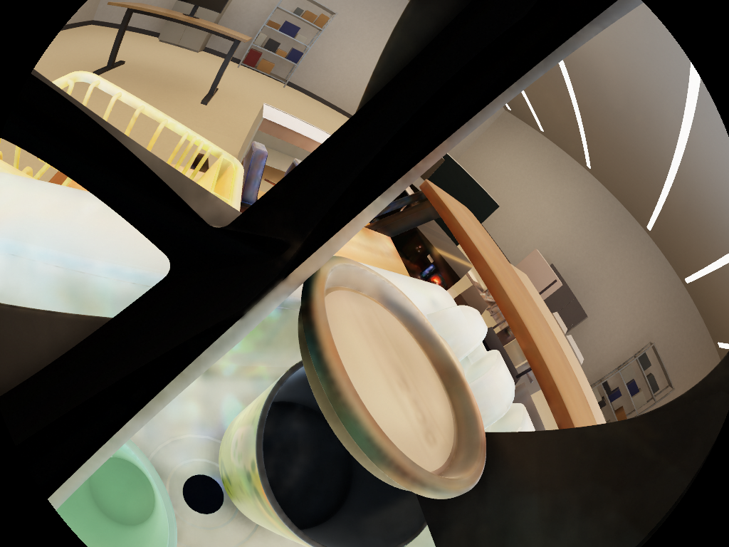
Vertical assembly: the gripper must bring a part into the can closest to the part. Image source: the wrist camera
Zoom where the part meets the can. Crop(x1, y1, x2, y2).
crop(140, 147, 540, 547)
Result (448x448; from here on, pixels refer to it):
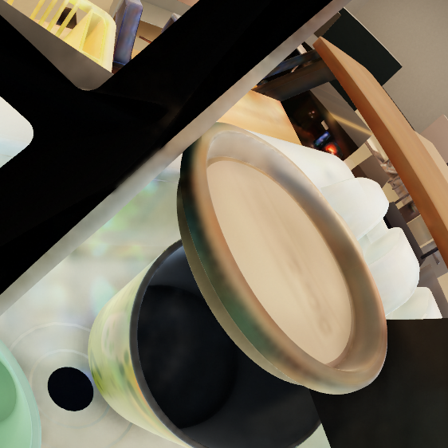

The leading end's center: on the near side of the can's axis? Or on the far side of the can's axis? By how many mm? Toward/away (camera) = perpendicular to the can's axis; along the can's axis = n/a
3.7 mm to the far side

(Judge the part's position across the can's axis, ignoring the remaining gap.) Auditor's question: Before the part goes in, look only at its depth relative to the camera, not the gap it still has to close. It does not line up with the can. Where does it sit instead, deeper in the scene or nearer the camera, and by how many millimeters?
Deeper in the scene, 3.7 mm

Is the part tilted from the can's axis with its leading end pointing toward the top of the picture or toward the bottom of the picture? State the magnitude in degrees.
4 degrees down

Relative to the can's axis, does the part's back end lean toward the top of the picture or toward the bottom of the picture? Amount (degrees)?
4 degrees up

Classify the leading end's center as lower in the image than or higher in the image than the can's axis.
Higher

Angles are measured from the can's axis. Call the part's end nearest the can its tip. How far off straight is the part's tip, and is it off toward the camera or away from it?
14°, toward the camera
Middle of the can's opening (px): [258, 339]
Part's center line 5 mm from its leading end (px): [300, 245]
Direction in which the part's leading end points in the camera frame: [-0.72, 0.63, 0.31]
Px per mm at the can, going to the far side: 3.2
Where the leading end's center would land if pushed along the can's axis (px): [244, 277]
